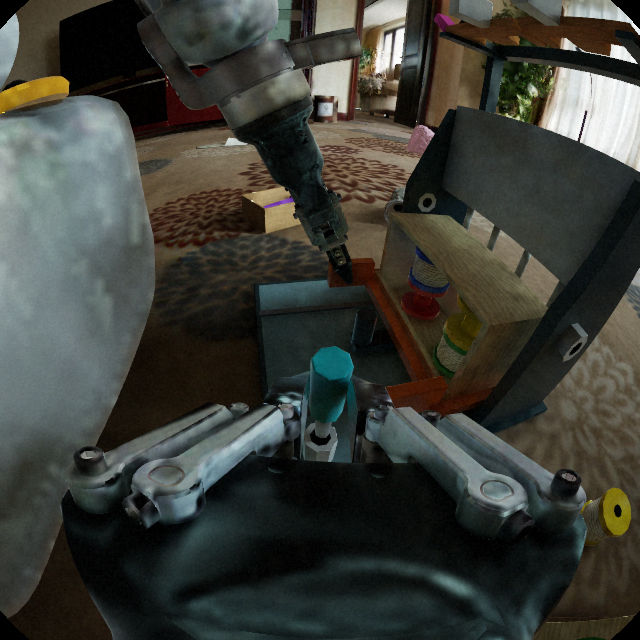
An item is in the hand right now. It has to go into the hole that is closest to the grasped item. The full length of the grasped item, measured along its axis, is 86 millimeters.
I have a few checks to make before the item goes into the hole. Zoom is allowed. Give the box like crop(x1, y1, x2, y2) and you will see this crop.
crop(270, 370, 370, 470)
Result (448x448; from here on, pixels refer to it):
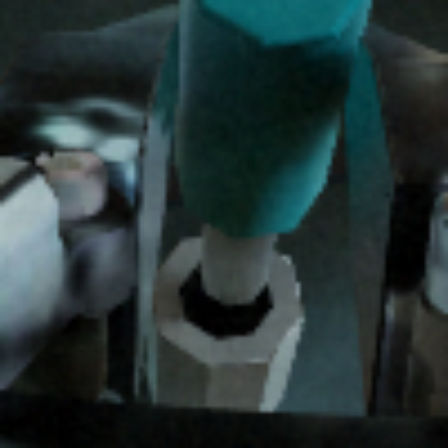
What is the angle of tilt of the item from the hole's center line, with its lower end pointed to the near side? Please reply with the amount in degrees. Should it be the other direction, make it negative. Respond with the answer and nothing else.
-5
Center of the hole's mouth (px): (225, 297)
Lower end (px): (231, 289)
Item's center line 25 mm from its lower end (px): (241, 224)
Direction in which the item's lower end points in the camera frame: [-0.05, 0.68, 0.74]
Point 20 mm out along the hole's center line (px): (234, 236)
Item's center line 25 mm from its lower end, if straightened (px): (242, 209)
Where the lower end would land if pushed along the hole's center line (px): (230, 295)
